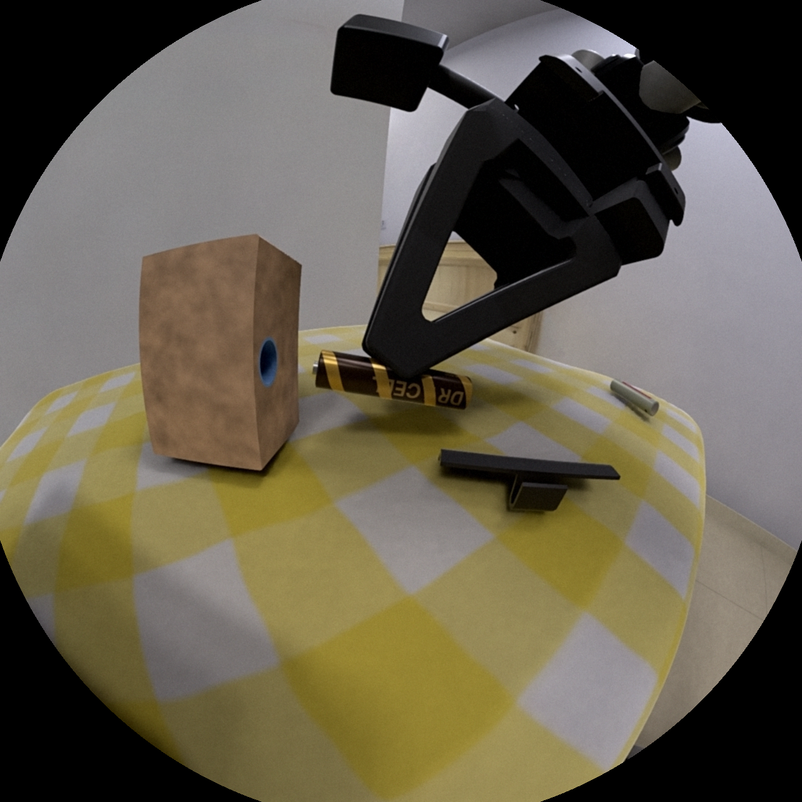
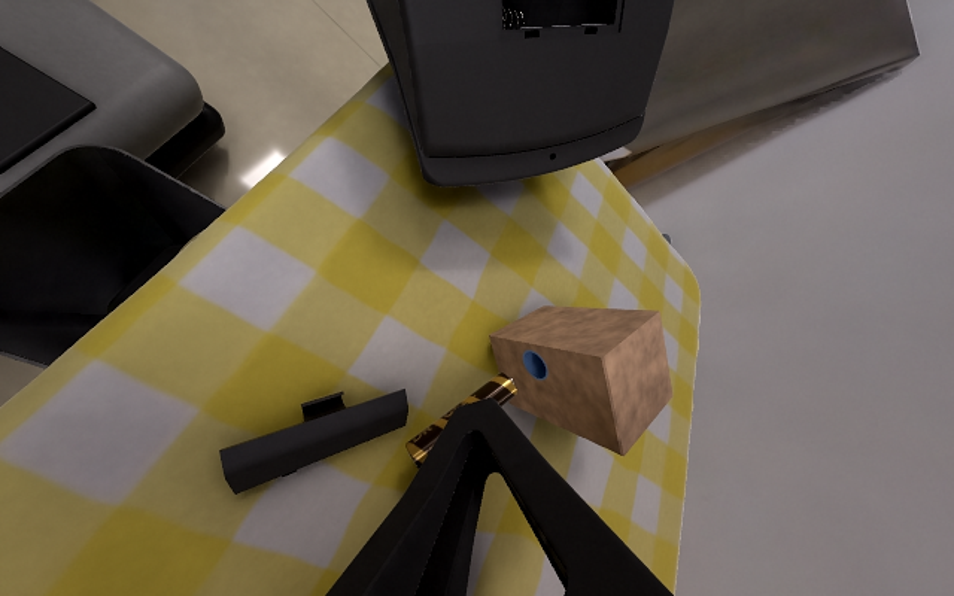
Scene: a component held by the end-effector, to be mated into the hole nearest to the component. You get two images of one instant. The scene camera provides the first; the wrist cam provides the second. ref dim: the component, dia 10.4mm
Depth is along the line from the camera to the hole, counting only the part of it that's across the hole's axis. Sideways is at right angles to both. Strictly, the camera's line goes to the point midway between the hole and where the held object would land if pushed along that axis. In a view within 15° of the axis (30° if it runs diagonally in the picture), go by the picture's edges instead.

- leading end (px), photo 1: x=313, y=367
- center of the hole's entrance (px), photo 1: x=268, y=361
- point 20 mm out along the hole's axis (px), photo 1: x=340, y=363
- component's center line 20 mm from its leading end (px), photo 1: x=386, y=379
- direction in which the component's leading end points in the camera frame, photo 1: [-0.95, -0.15, -0.26]
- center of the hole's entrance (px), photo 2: x=534, y=365
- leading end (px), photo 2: x=511, y=380
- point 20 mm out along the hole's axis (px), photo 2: x=499, y=389
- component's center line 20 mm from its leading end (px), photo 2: x=470, y=412
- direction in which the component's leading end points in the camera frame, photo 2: [0.79, -0.49, 0.36]
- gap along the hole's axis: 12.6 mm
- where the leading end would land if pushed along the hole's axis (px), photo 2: x=532, y=366
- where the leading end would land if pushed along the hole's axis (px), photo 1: x=270, y=366

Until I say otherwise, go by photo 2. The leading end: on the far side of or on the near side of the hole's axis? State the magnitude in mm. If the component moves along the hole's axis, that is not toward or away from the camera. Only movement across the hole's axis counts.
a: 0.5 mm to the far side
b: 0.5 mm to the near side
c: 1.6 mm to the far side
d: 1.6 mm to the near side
c

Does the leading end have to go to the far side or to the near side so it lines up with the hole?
near side

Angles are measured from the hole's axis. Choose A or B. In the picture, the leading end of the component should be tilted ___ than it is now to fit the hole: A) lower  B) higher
A

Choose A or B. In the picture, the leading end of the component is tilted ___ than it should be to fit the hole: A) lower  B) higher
B

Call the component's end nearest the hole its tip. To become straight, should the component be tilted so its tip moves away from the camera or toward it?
It should be tilted so its tip moves away from the camera.
